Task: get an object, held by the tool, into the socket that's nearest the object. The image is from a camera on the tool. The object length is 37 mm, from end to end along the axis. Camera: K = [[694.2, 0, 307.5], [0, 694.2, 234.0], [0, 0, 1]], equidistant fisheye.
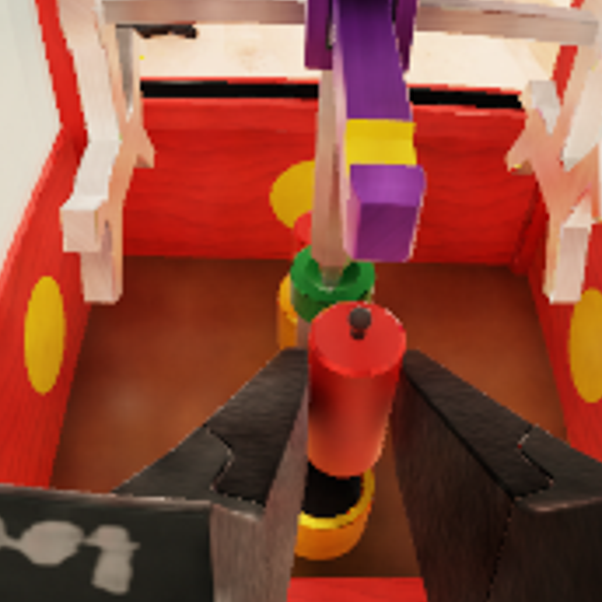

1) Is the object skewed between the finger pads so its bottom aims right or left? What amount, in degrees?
0°

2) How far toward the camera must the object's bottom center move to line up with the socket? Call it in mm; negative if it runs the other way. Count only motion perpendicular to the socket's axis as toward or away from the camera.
2

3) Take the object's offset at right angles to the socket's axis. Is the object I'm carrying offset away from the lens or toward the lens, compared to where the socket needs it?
It's offset away from the lens.

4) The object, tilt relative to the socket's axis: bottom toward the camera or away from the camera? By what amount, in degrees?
toward, 2°

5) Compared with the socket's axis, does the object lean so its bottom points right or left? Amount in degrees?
right, 1°

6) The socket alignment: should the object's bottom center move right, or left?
left

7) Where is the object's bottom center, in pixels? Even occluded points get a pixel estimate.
(342, 444)

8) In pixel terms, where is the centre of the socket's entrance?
(323, 482)

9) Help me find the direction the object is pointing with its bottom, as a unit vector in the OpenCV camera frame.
[-0.03, 0.73, 0.68]

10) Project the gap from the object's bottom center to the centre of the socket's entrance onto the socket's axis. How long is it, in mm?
13 mm

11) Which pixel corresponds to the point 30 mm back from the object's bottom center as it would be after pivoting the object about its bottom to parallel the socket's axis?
(358, 347)

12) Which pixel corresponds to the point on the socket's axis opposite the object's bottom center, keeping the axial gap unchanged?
(327, 452)

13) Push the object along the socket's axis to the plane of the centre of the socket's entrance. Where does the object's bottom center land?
(337, 474)
